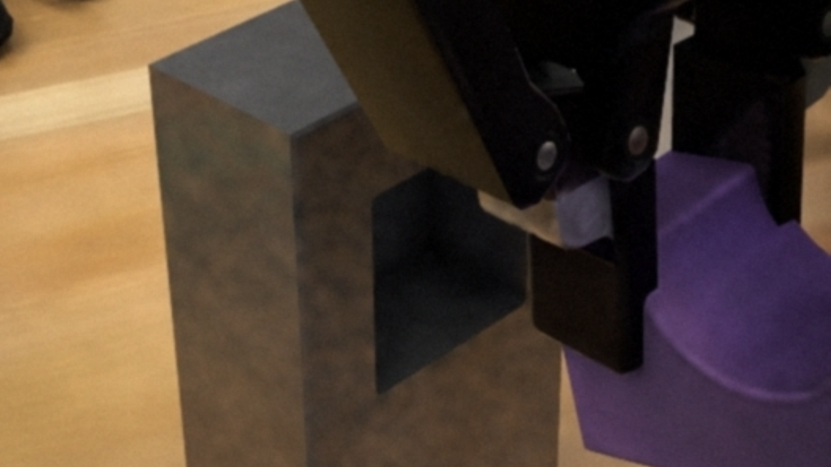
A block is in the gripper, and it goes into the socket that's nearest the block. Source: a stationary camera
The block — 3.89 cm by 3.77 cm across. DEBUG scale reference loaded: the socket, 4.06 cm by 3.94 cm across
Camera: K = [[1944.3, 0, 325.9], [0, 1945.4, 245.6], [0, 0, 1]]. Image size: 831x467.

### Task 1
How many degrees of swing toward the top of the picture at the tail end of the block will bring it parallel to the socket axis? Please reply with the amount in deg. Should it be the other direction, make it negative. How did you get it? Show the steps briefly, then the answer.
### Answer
Leading end at (630, 294)
30 mm back along its center line: (785, 324)
If it were straight, that would be at (783, 369)
The difference has a component of 41.7 px toward the top of the picture
At about 6.51 px/mm, that's 41.7 / 6.51 = 6.4 mm
Its tail end leans asin(6.4 / 30) = 12° that way, so its leading end points toward the bottom of the picture
=> -12

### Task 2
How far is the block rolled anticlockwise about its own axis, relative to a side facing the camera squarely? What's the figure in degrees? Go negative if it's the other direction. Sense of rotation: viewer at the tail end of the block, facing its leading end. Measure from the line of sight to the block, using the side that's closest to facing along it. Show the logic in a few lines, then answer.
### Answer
Across its leading end, its midline runs from (608, 187) to (650, 396)
Square to the camera, that would run from (652, 178) to (608, 411)
So it's rolled about 33° anticlockwise
=> 33

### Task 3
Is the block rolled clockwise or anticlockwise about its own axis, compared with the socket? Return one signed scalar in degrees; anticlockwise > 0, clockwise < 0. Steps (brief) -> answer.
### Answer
Across its leading end, its midline runs from (608, 187) to (650, 396)
Matched to the socket, that would run from (611, 185) to (648, 398)
So it's rolled about 2° anticlockwise
=> 2

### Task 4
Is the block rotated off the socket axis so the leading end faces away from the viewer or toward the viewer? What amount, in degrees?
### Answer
9° away

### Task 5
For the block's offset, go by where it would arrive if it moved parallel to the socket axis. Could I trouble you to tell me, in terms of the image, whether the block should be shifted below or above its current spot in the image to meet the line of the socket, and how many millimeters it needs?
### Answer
Below, 7.3 mm

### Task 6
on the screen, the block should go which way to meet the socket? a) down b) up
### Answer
a

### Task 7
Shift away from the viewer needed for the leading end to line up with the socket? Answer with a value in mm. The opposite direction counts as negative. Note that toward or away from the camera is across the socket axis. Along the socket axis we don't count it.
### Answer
-2.0

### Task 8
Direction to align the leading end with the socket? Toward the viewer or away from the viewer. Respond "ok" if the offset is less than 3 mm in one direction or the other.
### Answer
ok

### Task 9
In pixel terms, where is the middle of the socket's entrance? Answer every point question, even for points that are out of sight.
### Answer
(453, 254)

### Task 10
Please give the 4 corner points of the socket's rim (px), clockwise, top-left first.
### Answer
(371, 198), (530, 111), (525, 303), (376, 397)

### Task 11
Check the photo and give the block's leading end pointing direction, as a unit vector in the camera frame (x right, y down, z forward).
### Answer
[-0.68, -0.13, 0.72]

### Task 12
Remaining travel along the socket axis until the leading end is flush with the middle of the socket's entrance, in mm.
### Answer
33.7 mm

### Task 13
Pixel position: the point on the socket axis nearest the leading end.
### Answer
(604, 331)

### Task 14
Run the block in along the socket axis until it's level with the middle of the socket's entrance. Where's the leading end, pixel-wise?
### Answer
(478, 220)
